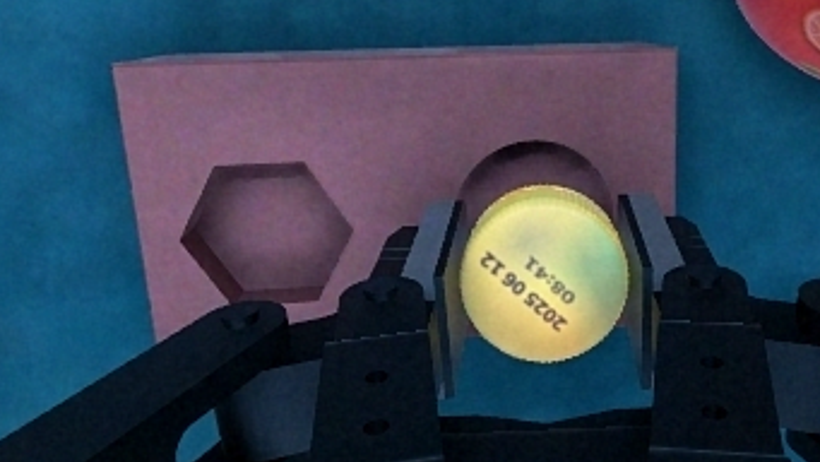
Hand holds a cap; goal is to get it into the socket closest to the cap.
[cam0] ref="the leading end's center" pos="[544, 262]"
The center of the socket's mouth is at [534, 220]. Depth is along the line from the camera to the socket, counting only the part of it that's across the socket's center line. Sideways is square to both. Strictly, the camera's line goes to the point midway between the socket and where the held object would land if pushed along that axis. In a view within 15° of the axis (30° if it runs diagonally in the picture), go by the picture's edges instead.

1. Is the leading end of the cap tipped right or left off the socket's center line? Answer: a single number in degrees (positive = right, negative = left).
+4.3

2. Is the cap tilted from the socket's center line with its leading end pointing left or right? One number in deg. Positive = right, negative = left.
+4.3

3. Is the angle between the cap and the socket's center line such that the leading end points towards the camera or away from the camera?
away

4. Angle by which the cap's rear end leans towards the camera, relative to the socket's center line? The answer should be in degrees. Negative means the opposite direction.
+7.6

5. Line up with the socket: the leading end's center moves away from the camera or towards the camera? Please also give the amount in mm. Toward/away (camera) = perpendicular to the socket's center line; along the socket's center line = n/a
towards, 4.0 mm

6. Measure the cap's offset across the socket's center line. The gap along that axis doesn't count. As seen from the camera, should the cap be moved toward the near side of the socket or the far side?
near
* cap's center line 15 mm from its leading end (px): [544, 280]
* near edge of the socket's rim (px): [503, 146]
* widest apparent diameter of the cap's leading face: 157 px
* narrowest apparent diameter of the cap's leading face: 153 px
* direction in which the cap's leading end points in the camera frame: [-0.03, -0.16, 0.99]
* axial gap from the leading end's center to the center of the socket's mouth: 16.3 mm
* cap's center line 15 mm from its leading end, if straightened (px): [554, 288]
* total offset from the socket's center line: 4.3 mm
